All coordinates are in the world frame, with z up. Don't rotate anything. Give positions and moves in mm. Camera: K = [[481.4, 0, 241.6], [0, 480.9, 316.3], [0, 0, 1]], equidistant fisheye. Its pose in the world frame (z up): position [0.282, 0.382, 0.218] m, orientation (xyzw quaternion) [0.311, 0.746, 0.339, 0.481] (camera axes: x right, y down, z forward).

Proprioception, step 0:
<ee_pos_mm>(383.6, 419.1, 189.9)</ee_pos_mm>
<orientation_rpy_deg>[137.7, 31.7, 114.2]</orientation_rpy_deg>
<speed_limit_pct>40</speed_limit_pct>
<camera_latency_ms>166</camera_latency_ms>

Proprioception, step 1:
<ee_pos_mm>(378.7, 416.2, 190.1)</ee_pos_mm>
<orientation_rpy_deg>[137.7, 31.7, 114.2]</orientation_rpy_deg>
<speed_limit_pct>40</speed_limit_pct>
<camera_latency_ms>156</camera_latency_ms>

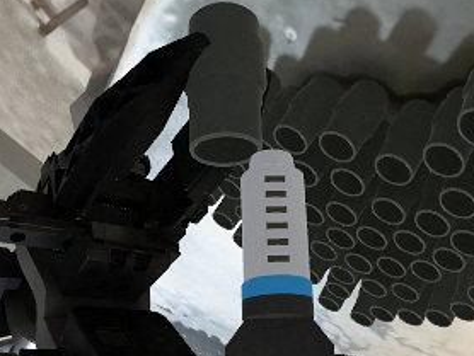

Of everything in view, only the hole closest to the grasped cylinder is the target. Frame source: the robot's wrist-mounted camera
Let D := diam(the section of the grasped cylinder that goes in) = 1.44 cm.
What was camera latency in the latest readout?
156 ms
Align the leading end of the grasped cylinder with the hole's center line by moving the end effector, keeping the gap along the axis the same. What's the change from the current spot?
(24.7, -2.4, 1.6)
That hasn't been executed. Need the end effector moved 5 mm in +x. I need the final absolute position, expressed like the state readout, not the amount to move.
(383.7, 416.2, 190.1)
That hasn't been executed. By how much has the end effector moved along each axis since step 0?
(-4.9, -2.9, 0.2)
